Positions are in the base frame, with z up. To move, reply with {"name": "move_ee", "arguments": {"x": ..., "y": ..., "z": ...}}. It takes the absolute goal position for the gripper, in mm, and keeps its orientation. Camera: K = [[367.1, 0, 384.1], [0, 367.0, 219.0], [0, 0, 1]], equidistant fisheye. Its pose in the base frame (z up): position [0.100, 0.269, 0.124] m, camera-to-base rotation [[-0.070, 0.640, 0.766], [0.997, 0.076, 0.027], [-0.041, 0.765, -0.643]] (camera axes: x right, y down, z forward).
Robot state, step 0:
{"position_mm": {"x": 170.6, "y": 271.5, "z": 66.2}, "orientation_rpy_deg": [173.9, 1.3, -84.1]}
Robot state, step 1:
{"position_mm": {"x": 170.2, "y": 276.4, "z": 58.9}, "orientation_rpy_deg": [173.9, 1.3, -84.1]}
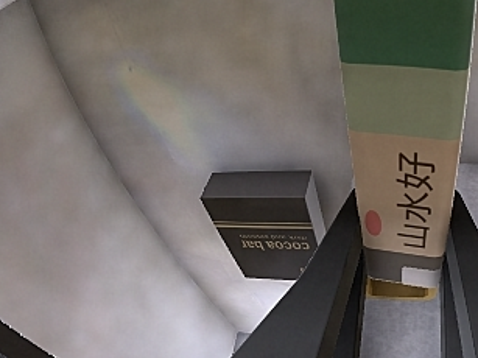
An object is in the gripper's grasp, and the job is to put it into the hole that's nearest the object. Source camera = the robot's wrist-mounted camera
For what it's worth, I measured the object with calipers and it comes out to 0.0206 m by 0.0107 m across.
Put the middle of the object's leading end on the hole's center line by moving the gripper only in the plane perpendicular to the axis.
{"name": "move_ee", "arguments": {"x": 170.4, "y": 274.6, "z": 52.2}}
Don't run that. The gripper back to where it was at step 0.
{"name": "move_ee", "arguments": {"x": 170.6, "y": 271.5, "z": 66.2}}
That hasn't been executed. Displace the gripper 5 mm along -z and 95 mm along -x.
{"name": "move_ee", "arguments": {"x": 75.2, "y": 276.4, "z": 53.9}}
